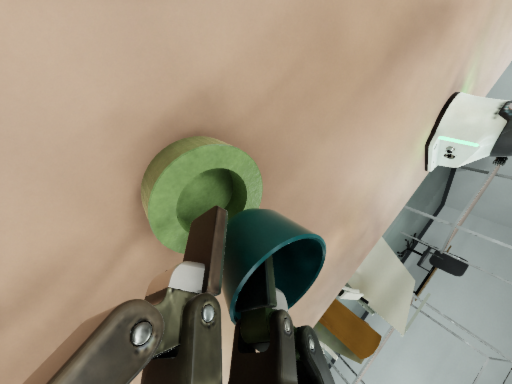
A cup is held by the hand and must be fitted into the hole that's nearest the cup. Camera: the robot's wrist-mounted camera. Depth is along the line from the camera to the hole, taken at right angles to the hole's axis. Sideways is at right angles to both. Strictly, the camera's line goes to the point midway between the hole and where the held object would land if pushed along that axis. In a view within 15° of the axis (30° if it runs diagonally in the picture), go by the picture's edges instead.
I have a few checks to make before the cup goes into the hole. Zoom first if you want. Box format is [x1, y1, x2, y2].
[120, 140, 330, 350]
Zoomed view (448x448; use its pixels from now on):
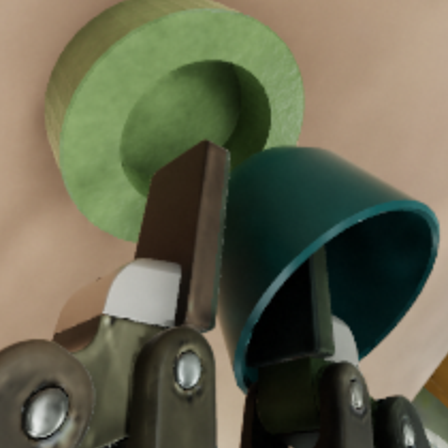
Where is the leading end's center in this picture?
(268, 202)
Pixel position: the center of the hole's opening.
(203, 137)
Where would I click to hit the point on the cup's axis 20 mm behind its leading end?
(299, 242)
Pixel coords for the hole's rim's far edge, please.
(243, 177)
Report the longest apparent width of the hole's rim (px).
164
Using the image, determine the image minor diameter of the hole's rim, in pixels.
131
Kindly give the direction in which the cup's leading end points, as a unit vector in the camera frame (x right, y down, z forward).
[-0.52, -0.43, 0.74]
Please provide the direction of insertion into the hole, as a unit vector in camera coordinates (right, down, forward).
[-0.58, -0.38, 0.72]
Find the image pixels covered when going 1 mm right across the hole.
2.7
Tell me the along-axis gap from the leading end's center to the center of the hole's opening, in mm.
34.1
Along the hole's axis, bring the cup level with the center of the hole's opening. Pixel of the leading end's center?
(221, 155)
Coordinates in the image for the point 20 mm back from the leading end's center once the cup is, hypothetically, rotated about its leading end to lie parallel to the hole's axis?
(303, 238)
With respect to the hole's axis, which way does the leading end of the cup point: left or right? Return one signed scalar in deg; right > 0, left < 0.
+5
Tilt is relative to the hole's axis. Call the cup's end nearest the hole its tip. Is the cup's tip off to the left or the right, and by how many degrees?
The right, 5°
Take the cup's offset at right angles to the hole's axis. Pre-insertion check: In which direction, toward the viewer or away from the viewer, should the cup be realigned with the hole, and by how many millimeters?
Toward the viewer, 12.7 mm
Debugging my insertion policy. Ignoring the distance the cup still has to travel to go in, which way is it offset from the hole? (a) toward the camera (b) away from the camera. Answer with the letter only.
b
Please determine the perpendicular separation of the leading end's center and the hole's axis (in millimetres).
12.7
